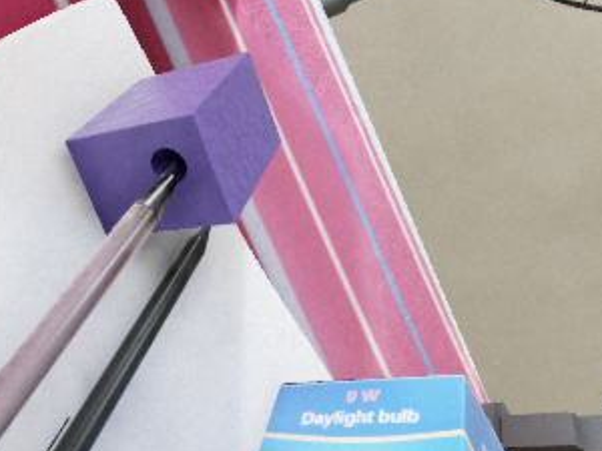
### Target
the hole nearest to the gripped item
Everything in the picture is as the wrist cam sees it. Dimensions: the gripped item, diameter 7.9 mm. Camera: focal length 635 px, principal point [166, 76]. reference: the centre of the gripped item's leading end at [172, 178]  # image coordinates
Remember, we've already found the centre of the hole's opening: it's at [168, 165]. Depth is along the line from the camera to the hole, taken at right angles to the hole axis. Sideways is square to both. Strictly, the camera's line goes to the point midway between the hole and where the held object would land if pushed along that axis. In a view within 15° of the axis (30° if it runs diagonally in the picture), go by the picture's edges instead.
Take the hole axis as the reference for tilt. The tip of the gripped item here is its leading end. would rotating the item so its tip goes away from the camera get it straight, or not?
yes

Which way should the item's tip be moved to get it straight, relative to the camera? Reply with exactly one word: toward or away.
away

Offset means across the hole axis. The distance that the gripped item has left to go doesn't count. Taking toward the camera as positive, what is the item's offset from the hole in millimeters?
-1.8 mm

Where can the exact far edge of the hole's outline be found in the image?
[159, 178]

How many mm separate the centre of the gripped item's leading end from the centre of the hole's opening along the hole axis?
0.8 mm

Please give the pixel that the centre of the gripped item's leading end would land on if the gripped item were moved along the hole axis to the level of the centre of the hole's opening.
[173, 176]
